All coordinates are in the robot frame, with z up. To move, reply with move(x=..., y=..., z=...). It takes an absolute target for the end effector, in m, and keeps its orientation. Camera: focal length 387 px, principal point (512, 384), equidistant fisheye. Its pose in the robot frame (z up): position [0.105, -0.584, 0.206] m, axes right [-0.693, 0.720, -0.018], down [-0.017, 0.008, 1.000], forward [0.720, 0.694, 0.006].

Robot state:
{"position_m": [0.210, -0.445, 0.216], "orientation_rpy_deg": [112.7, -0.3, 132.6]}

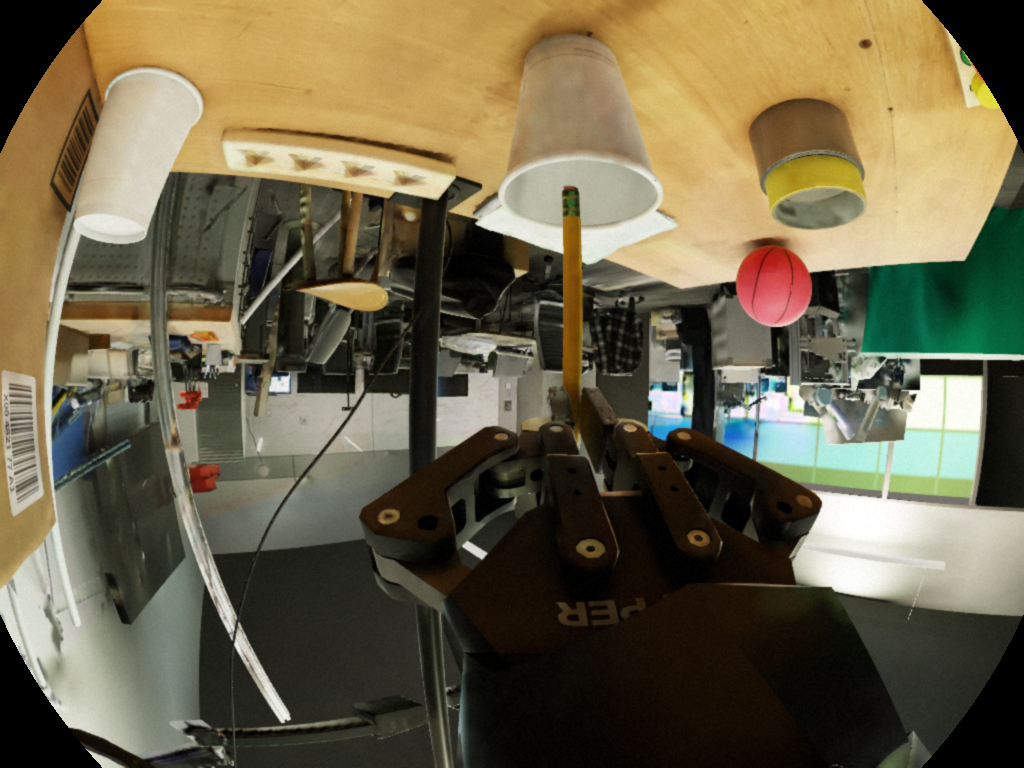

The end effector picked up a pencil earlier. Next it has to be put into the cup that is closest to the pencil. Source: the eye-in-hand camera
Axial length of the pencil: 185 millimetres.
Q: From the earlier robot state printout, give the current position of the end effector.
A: [0.210, -0.445, 0.216]
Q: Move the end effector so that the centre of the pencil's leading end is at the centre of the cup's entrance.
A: move(x=0.216, y=-0.428, z=0.216)
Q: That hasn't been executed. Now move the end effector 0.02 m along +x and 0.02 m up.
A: move(x=0.230, y=-0.445, z=0.236)
